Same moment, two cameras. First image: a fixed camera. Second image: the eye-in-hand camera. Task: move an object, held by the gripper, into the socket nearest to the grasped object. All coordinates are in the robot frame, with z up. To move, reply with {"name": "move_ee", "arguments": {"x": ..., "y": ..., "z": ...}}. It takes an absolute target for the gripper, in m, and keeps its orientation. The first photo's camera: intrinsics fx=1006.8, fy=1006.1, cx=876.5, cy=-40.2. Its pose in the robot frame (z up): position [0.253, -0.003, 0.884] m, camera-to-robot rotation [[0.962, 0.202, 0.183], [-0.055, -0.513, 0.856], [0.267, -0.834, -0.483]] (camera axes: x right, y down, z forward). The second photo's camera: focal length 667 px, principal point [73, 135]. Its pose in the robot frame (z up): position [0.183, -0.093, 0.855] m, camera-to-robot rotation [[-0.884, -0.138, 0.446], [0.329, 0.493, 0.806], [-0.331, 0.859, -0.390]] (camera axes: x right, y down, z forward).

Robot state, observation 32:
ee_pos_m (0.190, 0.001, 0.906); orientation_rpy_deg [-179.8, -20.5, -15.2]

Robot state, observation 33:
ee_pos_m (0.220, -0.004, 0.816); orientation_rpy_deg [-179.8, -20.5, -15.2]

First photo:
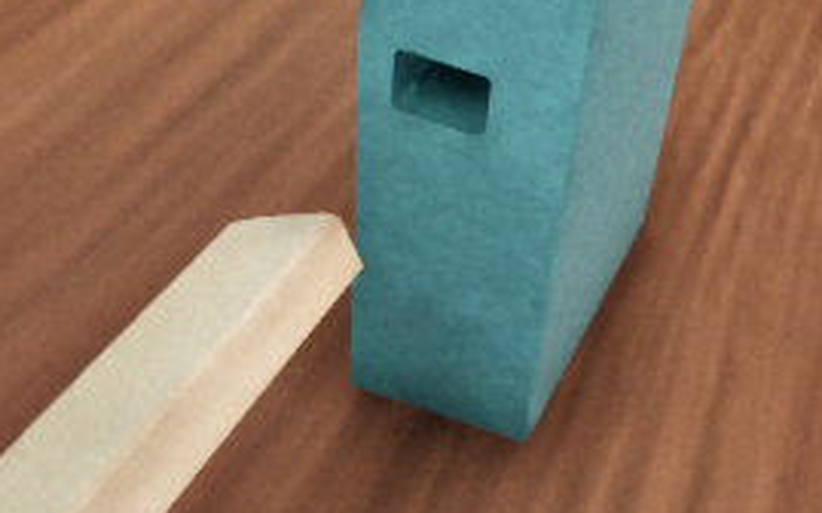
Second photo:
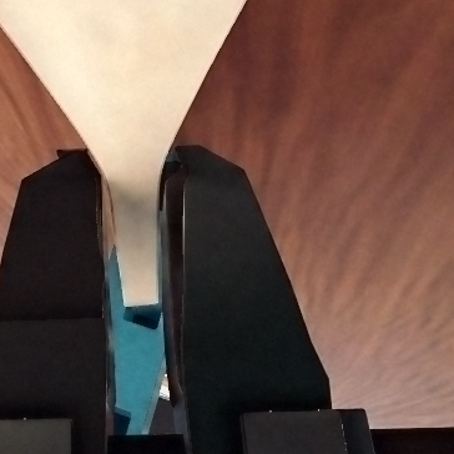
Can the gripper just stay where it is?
{"name": "move_ee", "arguments": {"x": 0.220, "y": -0.004, "z": 0.816}}
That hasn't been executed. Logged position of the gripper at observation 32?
(0.190, 0.001, 0.906)
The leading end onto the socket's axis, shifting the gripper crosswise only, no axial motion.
{"name": "move_ee", "arguments": {"x": 0.220, "y": -0.004, "z": 0.816}}
